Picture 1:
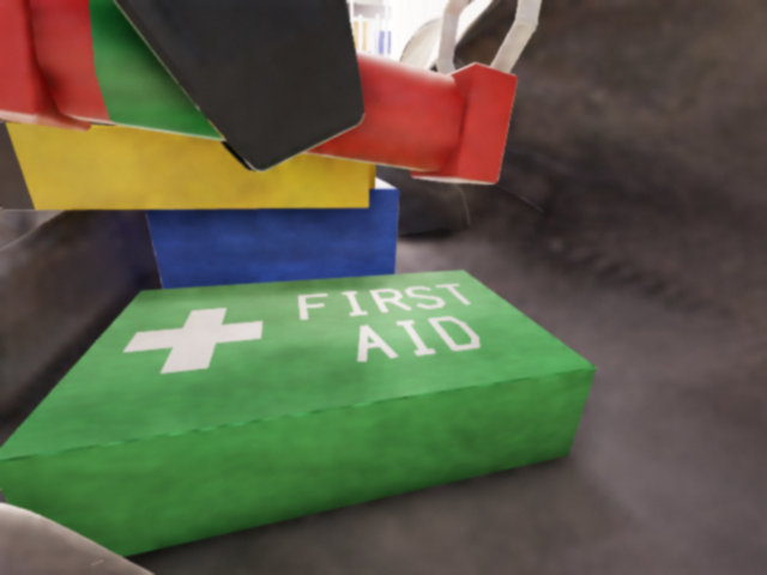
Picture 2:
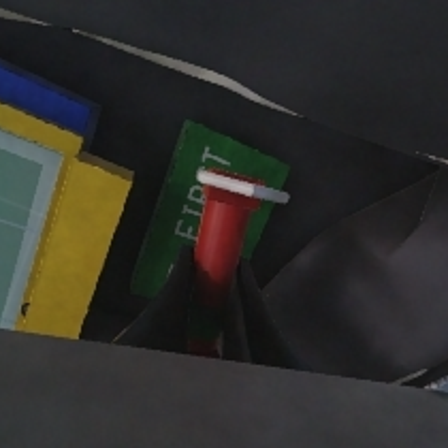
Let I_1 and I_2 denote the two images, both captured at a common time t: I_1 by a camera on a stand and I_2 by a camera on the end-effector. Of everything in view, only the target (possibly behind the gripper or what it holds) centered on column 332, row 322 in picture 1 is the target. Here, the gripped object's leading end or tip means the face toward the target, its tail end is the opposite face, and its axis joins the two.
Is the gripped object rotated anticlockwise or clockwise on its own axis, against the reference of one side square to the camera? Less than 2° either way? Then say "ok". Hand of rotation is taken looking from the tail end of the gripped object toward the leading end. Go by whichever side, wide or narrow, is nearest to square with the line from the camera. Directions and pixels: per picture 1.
anticlockwise
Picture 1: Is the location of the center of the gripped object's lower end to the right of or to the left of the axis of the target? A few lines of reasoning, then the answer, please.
Leading end at (284, 157), target at (332, 322)
Gap along the axis ≈ 36.6 mm
Pushed straight on, it lands at (296, 321)
Its miss has a component of 36.2 px to the left
Scale that way ≈ 4.3 px/mm
Offset = 36.2 / 4.3 = 8.4 mm
So: left
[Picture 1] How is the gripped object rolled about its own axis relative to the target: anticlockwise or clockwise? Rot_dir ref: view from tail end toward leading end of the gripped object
anticlockwise
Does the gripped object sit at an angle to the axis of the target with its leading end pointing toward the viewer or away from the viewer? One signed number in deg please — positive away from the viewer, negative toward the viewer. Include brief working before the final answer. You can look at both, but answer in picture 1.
Leading end at (284, 157)
10 mm back along its center line: (286, 101)
If it were straight, that would be at (280, 99)
The difference has a component of 0.6 px away from the viewer
At about 0.58 px/mm, that's 0.6 / 0.58 = 1.0 mm
Its tail end leans asin(1.0 / 10) = 6° that way, so its leading end points toward the viewer
So: -6
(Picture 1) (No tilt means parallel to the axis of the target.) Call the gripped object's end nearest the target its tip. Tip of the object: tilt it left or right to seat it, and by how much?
Right by 6°
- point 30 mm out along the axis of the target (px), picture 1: (329, 193)
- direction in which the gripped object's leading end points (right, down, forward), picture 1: [-0.11, 0.96, 0.26]
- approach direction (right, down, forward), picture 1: [-0.03, 0.92, 0.38]
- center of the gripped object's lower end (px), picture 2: (209, 269)
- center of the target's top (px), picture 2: (209, 231)
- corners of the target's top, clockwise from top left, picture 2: (189, 118), (292, 165), (224, 318), (129, 293)
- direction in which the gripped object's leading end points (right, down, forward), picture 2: [-0.18, -0.30, 0.94]
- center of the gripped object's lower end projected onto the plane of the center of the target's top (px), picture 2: (200, 243)
